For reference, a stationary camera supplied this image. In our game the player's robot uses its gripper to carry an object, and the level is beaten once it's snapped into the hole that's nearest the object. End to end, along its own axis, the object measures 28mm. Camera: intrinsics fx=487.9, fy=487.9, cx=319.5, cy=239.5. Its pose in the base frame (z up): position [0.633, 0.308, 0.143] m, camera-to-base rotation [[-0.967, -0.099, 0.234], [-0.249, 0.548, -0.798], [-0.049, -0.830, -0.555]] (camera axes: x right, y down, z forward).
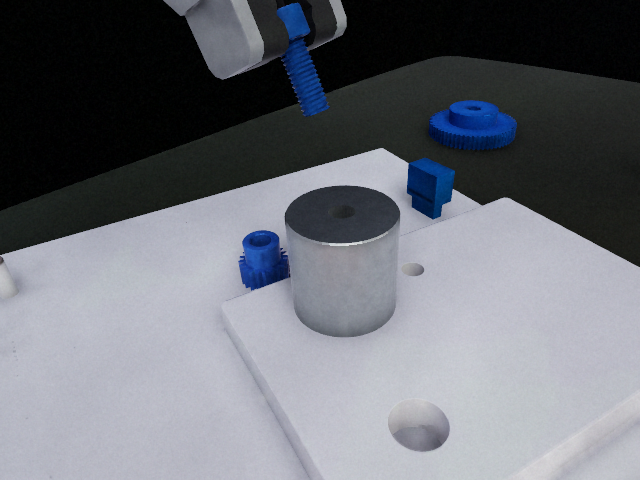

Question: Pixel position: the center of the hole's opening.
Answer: [342, 211]

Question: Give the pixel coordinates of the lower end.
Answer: [316, 112]

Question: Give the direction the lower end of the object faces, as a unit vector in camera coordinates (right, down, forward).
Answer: [0.38, 0.87, 0.33]

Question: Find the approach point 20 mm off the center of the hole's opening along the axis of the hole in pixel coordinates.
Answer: [340, 156]

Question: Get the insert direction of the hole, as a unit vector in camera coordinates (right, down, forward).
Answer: [0.05, 0.83, 0.56]

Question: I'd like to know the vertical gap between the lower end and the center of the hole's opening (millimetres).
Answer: 36

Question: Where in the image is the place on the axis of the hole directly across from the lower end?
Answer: [339, 105]

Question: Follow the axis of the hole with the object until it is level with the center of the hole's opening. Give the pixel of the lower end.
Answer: [322, 220]

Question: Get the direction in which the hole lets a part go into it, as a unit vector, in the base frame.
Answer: [0.00, 0.00, -1.00]

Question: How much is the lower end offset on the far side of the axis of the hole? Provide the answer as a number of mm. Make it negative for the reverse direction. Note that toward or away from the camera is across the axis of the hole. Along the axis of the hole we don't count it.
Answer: -5

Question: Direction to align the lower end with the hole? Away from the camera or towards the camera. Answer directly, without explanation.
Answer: away

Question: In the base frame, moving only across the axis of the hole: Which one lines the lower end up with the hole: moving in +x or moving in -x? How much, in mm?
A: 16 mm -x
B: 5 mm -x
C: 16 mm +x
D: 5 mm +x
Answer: B

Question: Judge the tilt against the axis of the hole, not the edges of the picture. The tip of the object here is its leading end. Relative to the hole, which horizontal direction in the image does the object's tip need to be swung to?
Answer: Left

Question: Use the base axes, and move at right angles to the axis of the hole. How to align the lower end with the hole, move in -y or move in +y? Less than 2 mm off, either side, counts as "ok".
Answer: -y

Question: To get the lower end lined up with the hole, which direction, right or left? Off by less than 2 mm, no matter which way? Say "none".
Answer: right

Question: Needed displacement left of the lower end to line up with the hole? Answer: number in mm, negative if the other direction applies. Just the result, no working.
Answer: -6

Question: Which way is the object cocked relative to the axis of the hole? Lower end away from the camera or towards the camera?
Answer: towards

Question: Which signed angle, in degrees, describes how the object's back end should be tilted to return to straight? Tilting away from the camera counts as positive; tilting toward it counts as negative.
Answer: -12.9°
